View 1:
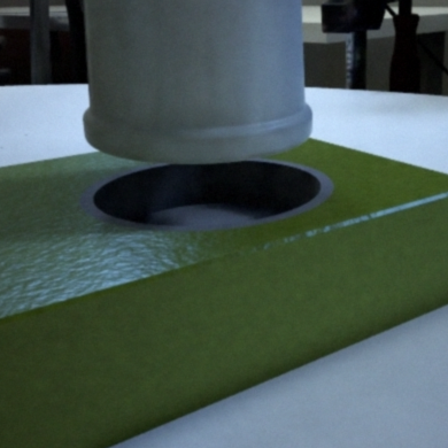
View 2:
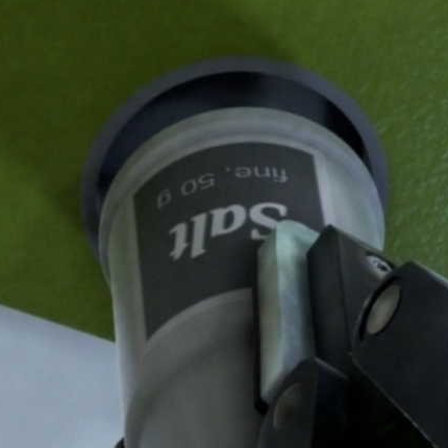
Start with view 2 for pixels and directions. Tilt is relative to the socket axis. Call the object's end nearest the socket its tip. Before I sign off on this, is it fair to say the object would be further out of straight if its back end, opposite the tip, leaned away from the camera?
Yes

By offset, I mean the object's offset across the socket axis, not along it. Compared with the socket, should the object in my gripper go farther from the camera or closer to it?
It should go farther from the camera.
